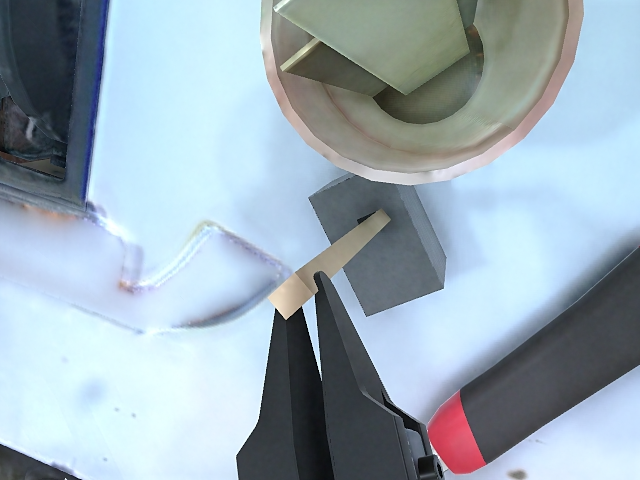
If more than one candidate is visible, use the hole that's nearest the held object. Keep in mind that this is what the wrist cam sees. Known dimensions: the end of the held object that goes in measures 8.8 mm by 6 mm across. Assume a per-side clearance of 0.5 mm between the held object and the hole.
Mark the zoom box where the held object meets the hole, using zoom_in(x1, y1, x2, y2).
zoom_in(320, 180, 420, 280)
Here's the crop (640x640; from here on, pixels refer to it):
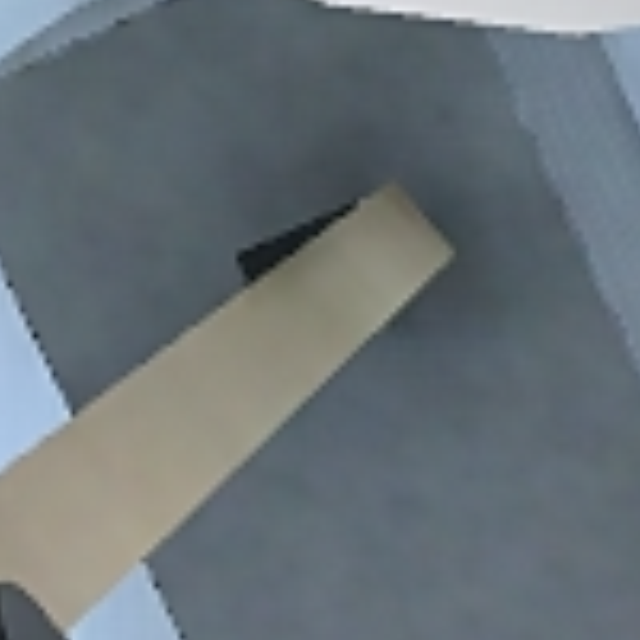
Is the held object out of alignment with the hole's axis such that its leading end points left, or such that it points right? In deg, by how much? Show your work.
Leading end at (375,260)
50 mm back along its center line: (208,404)
If it were straight, that would be at (231,488)
The difference has a component of 25.2 px left
At about 20.13 px/mm, that's 25.2 / 20.13 = 1.3 mm
Its tail end leans asin(1.3 / 50) = 1° that way, so its leading end points right
Answer: Right, 1 degree
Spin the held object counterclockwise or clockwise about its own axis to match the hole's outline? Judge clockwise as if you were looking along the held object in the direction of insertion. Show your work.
Across its leading end, its midline runs from (343,225) to (407,296)
Matched to the hole, that would run from (356,217) to (395,304)
So it's rolled about 19° counterclockwise
Answer: Clockwise
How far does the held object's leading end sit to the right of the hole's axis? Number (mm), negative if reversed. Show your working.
Leading end at (375,260), hole at (323,275)
Gap along the axis ≈ 2.1 mm
Pushed straight in, it lands at (380,253)
Its miss has a component of 56.4 px right
Scale that way ≈ 15.67 px/mm
Offset = 56.4 / 15.67 = 3.6 mm
Answer: 3.6
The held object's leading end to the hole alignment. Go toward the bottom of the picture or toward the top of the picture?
Down
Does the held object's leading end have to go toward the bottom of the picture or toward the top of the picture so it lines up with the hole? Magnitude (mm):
Down, 1.6 mm
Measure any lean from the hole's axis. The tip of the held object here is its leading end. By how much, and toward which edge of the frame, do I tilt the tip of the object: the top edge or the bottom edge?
5° toward the top edge
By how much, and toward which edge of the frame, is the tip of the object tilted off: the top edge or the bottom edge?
5° toward the bottom edge
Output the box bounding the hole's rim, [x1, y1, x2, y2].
[231, 195, 416, 354]
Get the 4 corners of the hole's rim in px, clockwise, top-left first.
(231,256), (369,195), (416,295), (278,354)
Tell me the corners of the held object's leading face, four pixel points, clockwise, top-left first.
(294,270), (393,179), (458,250), (358,341)
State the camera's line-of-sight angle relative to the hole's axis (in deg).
16 degrees
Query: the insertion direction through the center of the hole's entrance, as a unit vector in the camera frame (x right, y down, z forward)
[0.24, -0.26, 0.94]
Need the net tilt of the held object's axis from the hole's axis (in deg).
5 degrees
